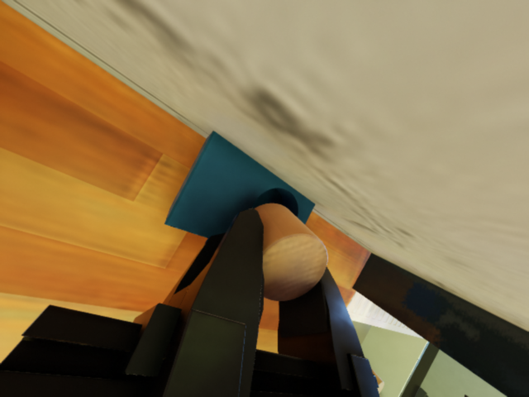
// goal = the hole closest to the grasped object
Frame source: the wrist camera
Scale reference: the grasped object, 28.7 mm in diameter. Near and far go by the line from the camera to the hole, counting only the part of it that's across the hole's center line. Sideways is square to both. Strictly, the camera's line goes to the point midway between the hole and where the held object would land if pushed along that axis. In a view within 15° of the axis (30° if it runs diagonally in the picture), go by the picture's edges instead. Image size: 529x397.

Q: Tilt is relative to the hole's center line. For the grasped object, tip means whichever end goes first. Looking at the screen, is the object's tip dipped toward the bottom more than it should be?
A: No
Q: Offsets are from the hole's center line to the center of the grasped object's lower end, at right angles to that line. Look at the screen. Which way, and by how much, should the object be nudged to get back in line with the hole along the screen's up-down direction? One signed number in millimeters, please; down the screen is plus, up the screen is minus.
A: -8.3 mm
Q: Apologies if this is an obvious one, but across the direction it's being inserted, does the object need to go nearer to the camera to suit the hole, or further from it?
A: further
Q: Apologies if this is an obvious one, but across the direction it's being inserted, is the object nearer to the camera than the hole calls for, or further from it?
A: nearer
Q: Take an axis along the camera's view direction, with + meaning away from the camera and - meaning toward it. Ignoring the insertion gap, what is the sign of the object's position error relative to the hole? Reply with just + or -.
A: -
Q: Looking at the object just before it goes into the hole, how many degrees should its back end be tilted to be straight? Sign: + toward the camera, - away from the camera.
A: -3°
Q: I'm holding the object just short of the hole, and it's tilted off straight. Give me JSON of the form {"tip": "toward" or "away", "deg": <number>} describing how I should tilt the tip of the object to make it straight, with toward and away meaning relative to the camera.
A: {"tip": "toward", "deg": 3}
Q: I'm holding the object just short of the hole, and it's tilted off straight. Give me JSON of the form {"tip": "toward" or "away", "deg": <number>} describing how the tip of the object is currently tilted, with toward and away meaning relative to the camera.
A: {"tip": "away", "deg": 3}
